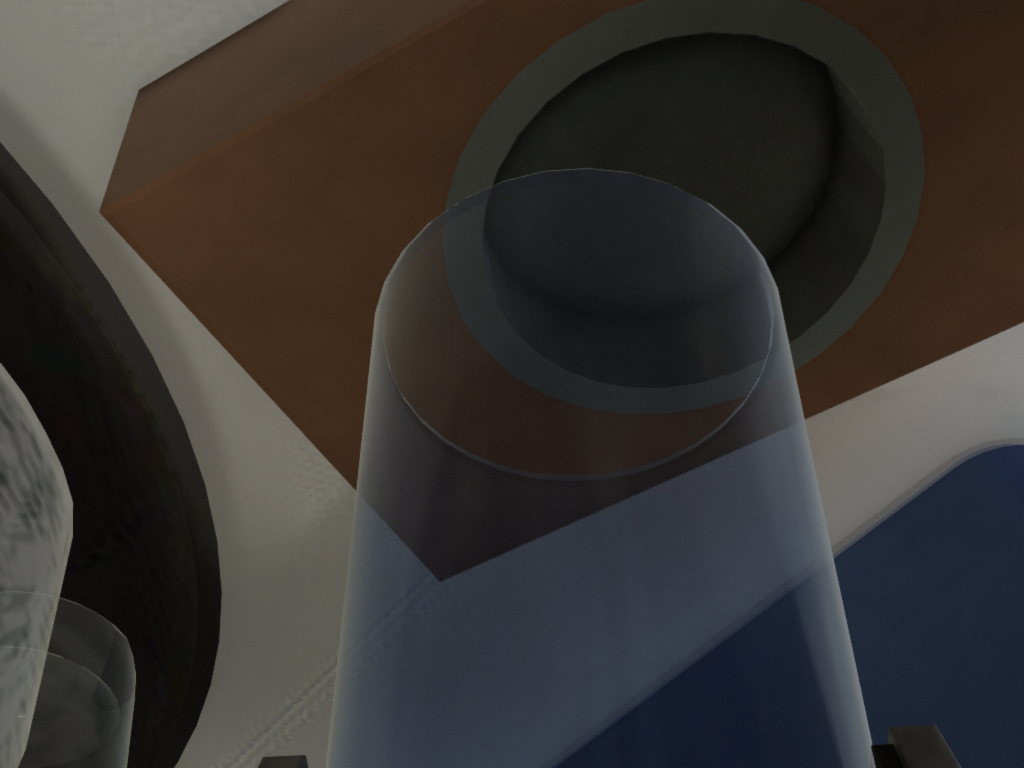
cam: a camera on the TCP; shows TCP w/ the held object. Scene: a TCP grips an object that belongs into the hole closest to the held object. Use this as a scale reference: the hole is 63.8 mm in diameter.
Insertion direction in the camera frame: [-0.12, -0.63, 0.77]
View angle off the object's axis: 39°
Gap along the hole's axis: 9.3 mm
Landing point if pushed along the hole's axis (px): (567, 305)
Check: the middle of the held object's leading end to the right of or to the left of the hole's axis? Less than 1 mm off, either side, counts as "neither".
Left
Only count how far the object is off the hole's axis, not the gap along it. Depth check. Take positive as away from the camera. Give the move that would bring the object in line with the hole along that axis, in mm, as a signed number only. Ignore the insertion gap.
-5.9
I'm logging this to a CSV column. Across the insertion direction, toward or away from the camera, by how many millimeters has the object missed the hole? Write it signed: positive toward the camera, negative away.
-5.9
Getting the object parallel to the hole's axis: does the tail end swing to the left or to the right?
Right
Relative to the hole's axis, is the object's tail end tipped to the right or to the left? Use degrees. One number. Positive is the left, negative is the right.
8
